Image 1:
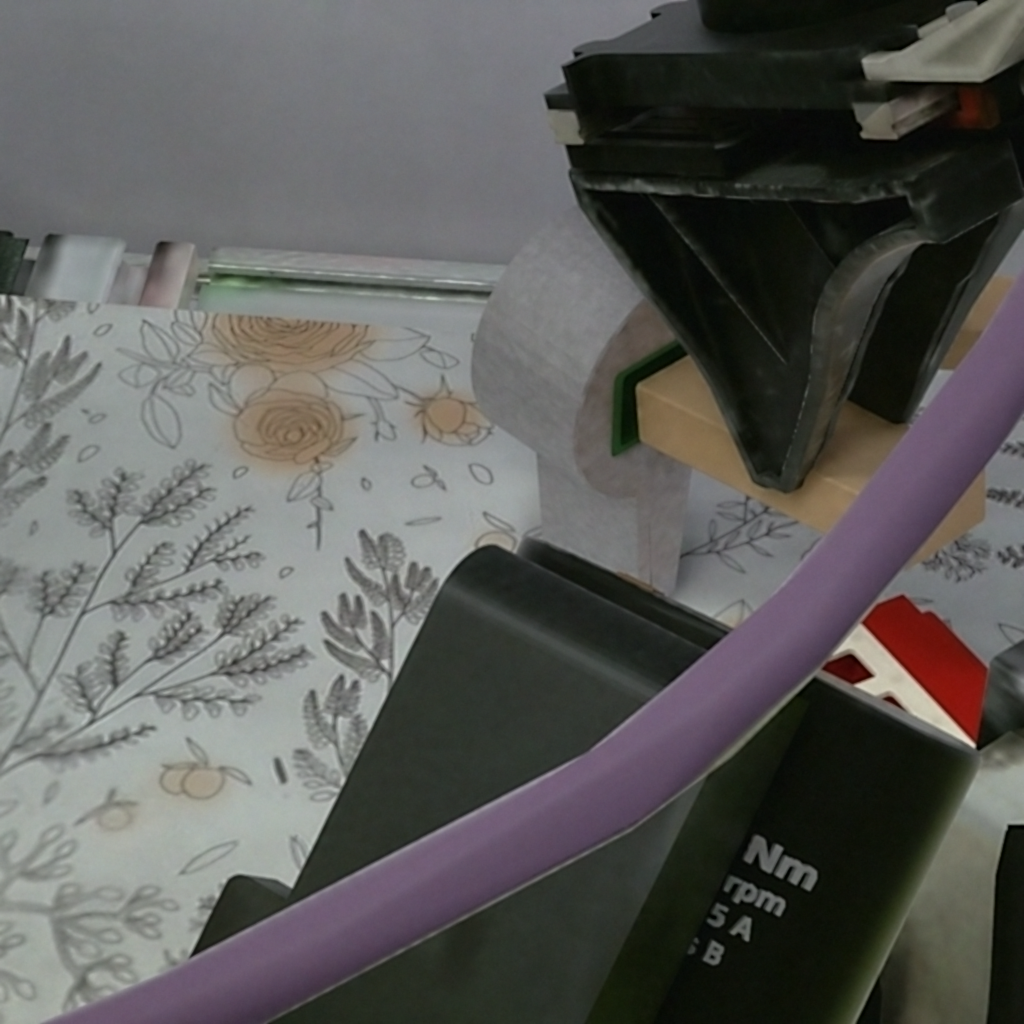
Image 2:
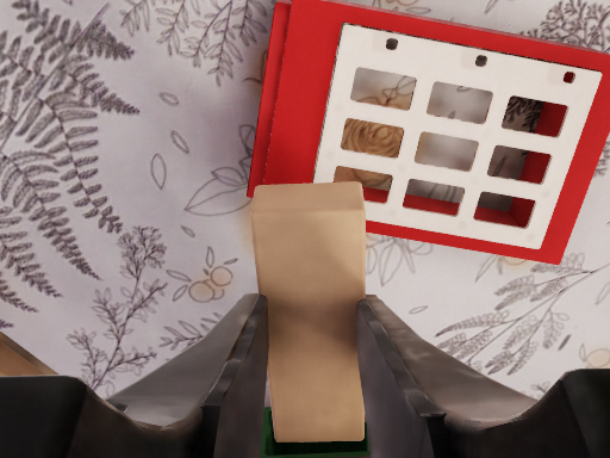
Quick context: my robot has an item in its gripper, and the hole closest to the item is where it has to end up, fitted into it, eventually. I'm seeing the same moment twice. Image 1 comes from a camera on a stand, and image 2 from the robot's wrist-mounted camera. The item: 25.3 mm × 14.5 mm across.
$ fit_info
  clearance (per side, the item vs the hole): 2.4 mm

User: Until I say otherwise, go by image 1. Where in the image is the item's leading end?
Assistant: [678, 388]
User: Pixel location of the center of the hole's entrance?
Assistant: [671, 382]
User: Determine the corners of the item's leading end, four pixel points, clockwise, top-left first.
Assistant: [633, 383], [719, 335], [722, 393], [638, 442]
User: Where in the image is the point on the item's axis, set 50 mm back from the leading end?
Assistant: [851, 472]
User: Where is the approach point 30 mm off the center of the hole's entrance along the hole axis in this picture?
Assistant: [774, 449]
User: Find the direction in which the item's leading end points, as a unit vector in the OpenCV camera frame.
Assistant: [-0.66, -0.36, 0.65]
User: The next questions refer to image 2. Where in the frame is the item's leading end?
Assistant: [319, 422]
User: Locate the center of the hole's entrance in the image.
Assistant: [317, 429]
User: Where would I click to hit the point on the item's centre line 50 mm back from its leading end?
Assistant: [312, 285]
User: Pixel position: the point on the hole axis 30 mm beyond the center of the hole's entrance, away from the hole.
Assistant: [311, 342]
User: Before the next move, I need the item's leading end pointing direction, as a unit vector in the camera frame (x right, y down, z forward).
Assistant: [0.05, 0.85, 0.53]
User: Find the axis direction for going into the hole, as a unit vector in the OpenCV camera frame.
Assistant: [0.07, 0.92, 0.38]
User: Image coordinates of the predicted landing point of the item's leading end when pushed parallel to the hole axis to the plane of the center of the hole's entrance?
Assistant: [320, 430]
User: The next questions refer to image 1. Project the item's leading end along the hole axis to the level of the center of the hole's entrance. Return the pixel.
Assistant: [669, 382]
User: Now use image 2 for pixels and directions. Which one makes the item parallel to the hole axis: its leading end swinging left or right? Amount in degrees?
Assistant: Right, 1°
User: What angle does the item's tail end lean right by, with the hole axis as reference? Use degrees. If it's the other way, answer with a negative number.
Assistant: +1
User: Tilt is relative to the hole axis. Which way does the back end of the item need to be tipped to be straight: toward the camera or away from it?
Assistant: The back end needs to be tipped away from the camera.
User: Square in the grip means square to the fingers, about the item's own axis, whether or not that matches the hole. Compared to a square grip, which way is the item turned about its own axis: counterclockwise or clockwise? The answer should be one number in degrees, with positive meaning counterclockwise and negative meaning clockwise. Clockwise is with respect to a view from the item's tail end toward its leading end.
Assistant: -1
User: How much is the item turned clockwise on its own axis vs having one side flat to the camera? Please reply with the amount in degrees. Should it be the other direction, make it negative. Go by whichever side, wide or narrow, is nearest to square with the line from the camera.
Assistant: +2
